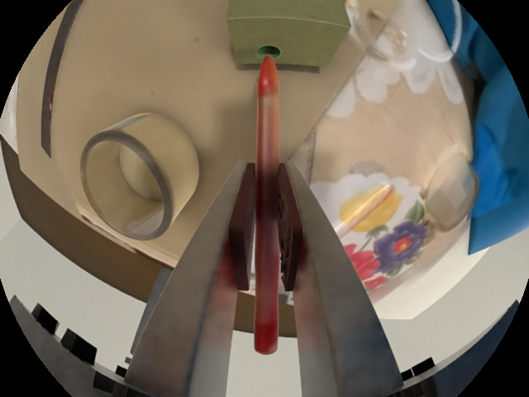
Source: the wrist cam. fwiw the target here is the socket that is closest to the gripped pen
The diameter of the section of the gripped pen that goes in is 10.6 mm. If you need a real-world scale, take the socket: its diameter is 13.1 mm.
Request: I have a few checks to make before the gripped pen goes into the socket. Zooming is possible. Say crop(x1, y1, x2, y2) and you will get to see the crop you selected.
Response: crop(200, 10, 310, 120)
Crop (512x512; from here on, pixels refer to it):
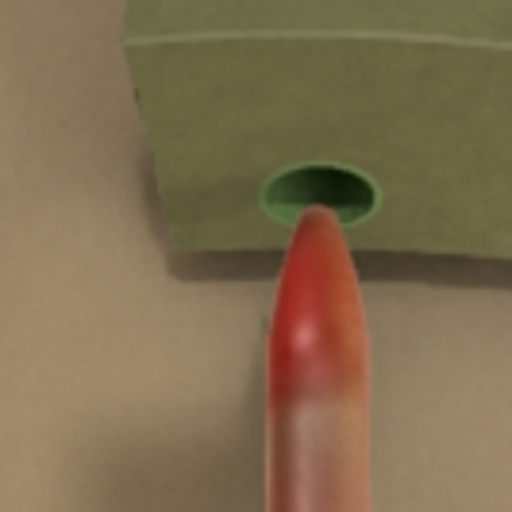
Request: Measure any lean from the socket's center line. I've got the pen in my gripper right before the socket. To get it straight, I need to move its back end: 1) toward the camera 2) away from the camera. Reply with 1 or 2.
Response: 2
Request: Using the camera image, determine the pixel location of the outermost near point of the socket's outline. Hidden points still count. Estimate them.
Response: (320, 165)
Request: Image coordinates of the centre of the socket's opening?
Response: (320, 198)
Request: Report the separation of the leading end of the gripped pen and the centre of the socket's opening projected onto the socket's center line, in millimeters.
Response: 8.0 mm
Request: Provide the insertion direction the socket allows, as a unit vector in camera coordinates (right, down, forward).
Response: [0.00, -0.99, -0.11]
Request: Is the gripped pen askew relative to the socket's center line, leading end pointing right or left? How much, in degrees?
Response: 0 deg
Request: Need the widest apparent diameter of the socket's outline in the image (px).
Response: 110 px
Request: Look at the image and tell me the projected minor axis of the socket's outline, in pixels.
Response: 60 px
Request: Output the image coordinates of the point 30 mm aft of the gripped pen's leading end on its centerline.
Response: (318, 433)
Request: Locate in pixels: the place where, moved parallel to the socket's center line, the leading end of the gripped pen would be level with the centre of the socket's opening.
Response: (317, 167)
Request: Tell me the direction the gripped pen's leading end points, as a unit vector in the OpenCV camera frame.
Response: [0.01, -1.00, 0.02]
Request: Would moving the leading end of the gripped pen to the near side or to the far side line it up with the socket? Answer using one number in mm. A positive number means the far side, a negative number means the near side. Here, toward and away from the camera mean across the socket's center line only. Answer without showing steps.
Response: 6.4
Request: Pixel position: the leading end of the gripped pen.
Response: (317, 217)
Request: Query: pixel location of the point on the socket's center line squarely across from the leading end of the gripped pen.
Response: (320, 247)
